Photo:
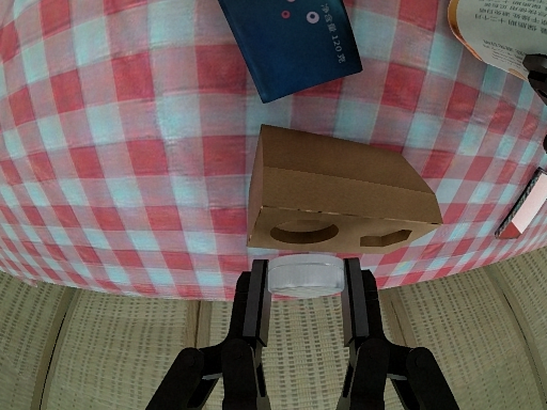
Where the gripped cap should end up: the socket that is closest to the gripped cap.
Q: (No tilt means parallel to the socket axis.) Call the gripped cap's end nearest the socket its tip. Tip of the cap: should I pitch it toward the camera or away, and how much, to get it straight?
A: Toward, 1.8°
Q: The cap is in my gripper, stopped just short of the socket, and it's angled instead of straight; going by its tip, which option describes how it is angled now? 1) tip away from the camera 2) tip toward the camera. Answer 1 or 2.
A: 1
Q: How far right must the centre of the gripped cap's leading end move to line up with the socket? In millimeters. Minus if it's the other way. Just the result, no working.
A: -0.3
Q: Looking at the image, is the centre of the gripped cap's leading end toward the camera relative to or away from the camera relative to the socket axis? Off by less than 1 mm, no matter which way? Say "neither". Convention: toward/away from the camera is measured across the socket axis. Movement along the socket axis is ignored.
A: Toward
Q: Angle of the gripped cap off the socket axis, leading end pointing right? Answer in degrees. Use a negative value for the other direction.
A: +1.1
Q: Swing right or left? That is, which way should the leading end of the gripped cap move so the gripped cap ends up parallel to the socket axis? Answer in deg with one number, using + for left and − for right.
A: +1.1
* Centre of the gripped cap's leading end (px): (306, 264)
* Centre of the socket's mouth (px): (304, 233)
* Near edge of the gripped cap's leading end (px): (305, 253)
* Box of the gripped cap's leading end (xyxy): [268, 253, 343, 272]
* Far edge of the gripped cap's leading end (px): (306, 272)
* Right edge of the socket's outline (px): (338, 231)
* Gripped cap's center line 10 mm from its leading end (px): (306, 285)
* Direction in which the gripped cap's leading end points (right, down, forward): [0.04, -0.88, 0.48]
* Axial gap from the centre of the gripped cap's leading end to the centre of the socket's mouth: 20.9 mm
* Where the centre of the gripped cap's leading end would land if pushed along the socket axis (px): (304, 223)
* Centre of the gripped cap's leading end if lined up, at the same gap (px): (305, 270)
